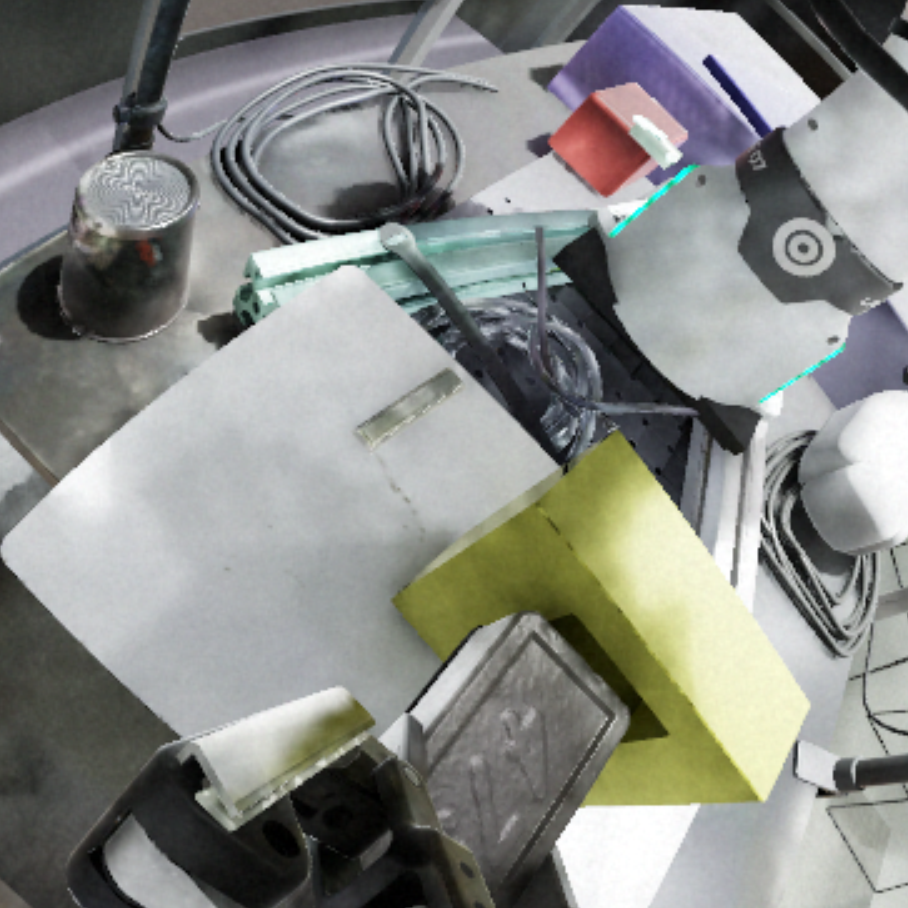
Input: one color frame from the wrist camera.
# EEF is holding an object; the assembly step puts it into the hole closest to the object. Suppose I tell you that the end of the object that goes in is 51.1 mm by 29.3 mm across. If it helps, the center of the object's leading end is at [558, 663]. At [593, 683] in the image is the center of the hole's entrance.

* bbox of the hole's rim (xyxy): [516, 609, 672, 744]
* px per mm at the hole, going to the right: 3.2
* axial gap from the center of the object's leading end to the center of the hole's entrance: 3.8 mm
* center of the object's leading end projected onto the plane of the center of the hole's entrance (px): [565, 655]
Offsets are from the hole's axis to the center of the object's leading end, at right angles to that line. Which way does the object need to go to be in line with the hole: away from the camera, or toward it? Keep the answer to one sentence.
It needs to go away from the camera.
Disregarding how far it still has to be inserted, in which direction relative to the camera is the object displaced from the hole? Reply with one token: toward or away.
toward
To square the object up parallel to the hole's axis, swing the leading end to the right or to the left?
right
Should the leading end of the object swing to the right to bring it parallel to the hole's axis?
yes
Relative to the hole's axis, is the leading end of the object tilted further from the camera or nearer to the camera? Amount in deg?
3 deg nearer
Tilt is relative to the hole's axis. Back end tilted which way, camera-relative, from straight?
Away from the camera.
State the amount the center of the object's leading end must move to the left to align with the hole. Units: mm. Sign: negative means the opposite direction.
-12.4
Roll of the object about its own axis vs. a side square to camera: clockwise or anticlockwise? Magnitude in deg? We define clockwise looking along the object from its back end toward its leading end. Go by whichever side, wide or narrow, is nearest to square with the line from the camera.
22 deg clockwise
